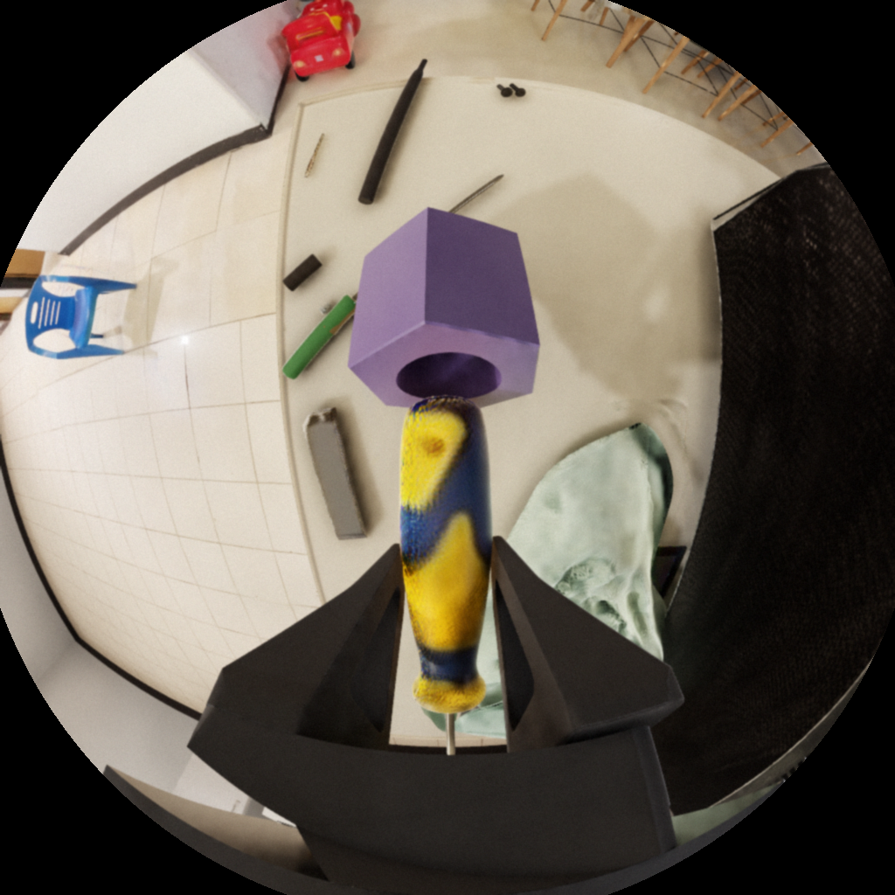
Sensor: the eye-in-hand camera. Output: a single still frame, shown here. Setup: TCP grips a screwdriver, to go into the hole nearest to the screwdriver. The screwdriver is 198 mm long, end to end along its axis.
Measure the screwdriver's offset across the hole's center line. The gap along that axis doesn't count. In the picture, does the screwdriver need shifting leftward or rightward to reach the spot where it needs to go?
It needs shifting rightward.

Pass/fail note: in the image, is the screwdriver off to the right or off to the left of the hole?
Off to the left

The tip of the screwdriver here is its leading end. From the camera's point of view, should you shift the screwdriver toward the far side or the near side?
The near side

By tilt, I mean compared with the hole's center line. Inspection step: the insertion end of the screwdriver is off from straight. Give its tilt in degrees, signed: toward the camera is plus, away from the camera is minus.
4°
